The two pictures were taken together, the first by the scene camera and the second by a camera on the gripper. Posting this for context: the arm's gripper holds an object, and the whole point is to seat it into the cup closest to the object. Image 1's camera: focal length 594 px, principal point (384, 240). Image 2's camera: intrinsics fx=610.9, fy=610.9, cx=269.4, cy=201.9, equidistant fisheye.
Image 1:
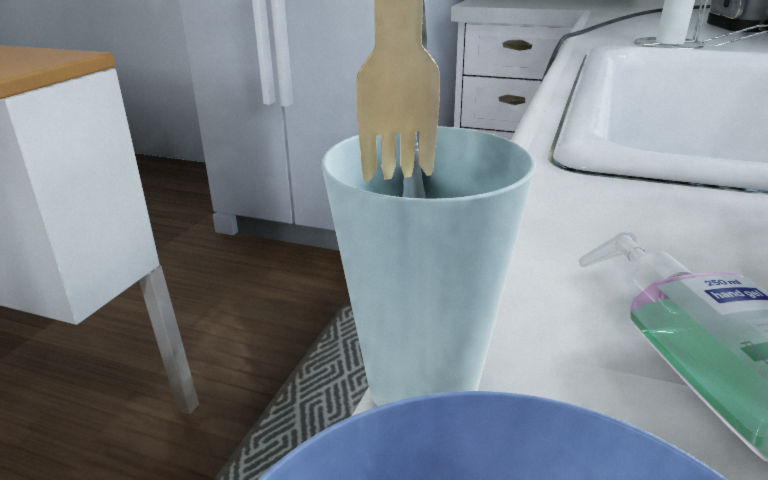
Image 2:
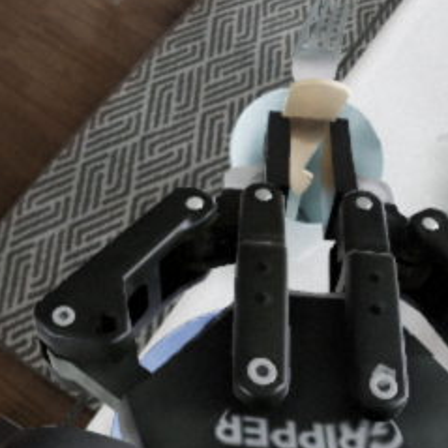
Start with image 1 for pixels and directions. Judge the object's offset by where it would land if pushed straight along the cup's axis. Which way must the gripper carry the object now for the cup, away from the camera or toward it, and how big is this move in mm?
Away from the camera, 30.2 mm.
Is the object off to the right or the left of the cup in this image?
The left
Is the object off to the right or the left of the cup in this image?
The left
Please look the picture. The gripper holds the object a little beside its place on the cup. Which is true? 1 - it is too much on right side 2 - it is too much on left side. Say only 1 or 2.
2
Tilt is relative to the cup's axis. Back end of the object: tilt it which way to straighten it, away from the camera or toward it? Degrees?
Away from the camera, 14.0°
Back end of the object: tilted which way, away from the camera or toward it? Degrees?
Toward the camera, 14.0°
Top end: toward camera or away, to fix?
away
